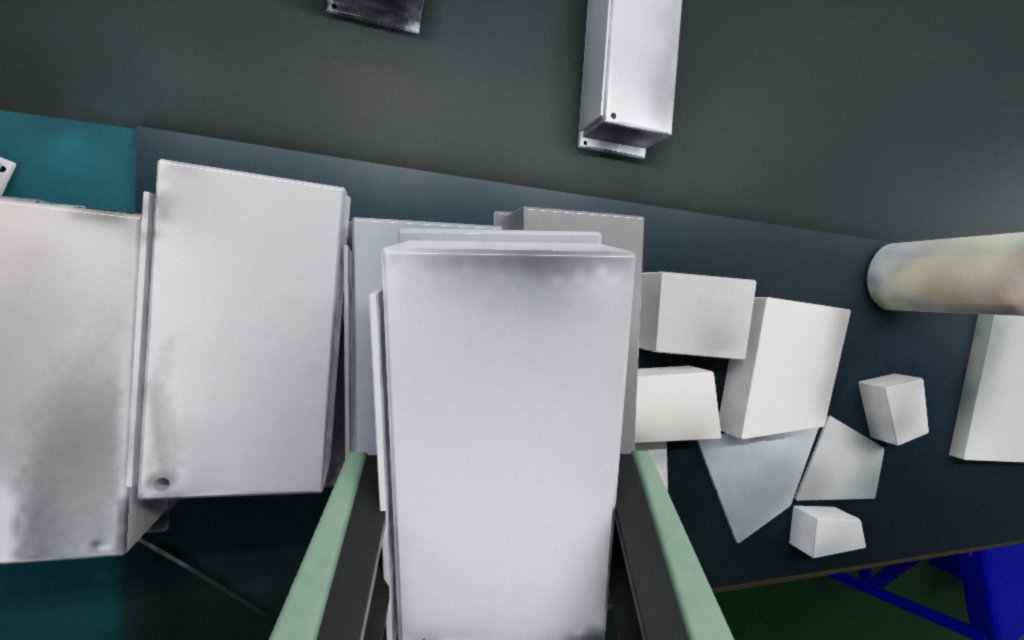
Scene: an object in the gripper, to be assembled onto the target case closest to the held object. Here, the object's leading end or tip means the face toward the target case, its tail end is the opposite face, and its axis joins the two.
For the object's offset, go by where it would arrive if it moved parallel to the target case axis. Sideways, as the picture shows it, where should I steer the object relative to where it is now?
Further left

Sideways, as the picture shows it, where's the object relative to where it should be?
Too far right

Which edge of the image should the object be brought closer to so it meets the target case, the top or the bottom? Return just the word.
top

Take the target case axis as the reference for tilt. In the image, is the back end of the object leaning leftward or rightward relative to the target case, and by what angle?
Leftward, 14°

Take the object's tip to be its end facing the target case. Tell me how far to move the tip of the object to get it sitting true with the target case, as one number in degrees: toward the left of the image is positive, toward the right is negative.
14°

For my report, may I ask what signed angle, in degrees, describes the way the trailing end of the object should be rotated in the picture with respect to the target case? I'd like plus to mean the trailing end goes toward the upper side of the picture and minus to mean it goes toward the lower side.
+9°
